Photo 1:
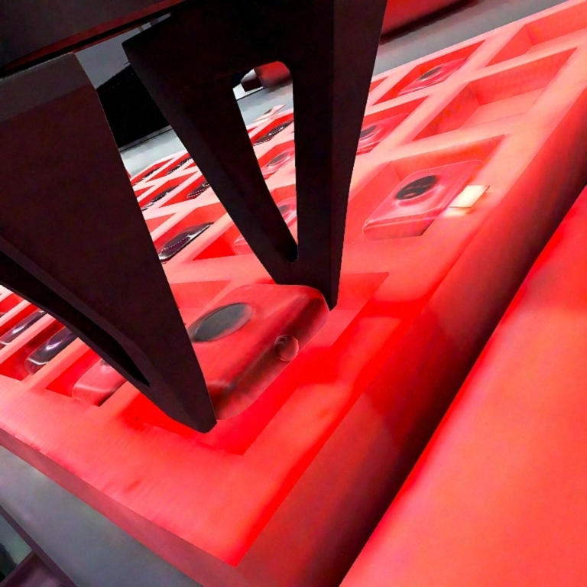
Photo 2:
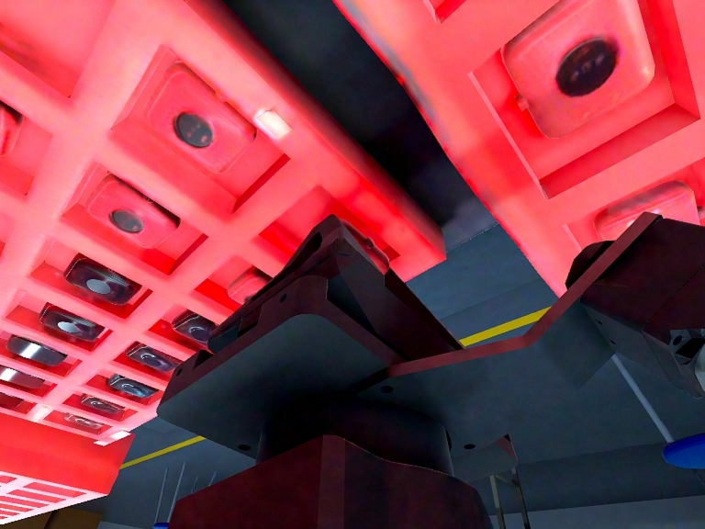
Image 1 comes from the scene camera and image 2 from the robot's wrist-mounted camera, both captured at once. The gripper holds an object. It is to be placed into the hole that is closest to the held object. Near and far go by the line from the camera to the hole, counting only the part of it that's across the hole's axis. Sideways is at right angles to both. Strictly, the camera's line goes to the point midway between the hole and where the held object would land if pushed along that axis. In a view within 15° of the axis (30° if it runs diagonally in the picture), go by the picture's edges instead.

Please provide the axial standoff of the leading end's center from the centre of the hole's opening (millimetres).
4 mm
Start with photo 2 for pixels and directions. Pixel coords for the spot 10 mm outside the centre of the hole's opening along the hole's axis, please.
(328,258)
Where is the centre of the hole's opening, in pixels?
(330,244)
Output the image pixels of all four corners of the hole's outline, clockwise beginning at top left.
(257,234), (318,182), (401,255), (339,291)
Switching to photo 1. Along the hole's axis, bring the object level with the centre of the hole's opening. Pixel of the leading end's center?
(250,367)
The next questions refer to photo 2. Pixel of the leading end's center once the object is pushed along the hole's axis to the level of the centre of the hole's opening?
(345,249)
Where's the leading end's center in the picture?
(344,254)
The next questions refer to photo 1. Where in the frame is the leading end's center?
(242,356)
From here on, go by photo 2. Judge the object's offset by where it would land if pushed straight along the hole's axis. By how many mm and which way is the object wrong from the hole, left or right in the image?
8 mm right
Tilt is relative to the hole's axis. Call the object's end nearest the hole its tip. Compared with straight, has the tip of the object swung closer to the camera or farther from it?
farther
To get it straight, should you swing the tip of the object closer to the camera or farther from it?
closer
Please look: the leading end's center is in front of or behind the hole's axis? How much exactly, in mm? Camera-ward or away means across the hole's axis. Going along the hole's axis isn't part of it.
behind, 2 mm
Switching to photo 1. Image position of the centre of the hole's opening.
(261,346)
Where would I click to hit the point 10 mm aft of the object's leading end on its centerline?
(225,323)
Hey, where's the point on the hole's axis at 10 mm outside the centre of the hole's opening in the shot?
(242,316)
